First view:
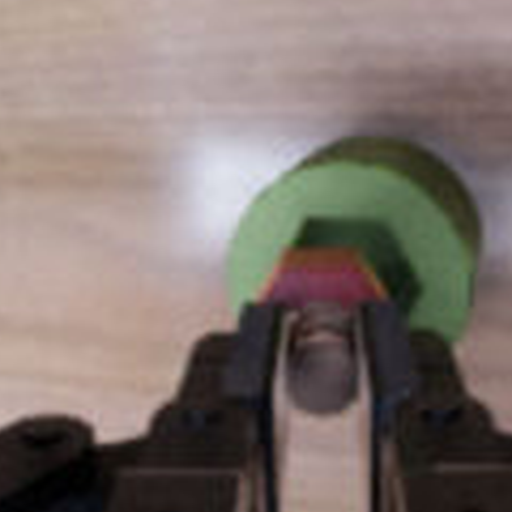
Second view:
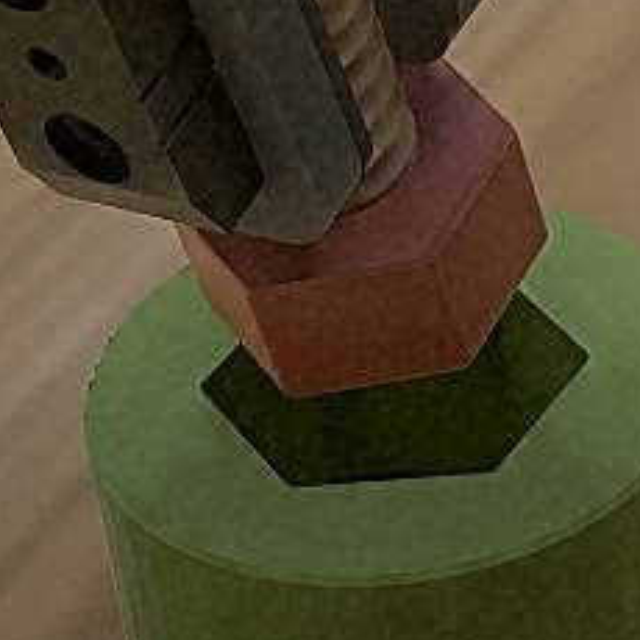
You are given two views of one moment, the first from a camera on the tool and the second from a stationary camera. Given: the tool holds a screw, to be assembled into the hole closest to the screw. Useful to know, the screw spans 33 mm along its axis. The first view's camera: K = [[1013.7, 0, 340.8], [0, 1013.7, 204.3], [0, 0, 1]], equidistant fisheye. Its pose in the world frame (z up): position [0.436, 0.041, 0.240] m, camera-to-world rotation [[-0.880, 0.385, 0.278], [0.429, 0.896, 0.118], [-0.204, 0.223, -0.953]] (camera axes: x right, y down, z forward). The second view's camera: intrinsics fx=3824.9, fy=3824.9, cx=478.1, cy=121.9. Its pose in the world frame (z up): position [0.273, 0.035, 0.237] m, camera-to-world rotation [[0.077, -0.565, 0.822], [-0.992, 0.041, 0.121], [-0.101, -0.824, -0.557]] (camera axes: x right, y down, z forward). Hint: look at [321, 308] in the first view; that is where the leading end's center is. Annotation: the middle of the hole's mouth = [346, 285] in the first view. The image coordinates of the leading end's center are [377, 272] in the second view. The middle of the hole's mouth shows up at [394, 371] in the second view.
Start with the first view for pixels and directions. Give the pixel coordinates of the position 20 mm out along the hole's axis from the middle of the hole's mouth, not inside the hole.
[321, 321]

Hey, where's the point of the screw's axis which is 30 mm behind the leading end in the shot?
[322, 375]

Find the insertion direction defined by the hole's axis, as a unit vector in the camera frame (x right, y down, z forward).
[0.20, -0.22, 0.95]

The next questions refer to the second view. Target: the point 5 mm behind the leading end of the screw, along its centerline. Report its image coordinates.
[361, 226]

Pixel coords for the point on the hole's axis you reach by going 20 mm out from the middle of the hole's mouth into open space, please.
[361, 147]

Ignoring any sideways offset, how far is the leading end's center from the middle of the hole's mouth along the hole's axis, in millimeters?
6.2 mm

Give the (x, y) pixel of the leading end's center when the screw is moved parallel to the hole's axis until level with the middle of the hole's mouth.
[387, 339]

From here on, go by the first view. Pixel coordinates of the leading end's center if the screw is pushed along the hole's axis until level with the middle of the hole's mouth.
[329, 297]

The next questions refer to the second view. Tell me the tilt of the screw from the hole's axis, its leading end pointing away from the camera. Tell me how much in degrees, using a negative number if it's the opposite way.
+10.0

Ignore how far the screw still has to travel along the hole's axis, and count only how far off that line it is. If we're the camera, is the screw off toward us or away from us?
away from us

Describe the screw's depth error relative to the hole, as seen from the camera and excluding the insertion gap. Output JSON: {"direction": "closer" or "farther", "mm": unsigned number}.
{"direction": "farther", "mm": 4.0}

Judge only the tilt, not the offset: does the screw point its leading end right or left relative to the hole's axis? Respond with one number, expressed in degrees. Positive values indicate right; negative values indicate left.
+8.2

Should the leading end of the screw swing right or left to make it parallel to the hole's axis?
left

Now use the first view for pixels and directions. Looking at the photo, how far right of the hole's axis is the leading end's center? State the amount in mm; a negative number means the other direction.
-3.1

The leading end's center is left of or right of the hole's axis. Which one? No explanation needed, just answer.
left
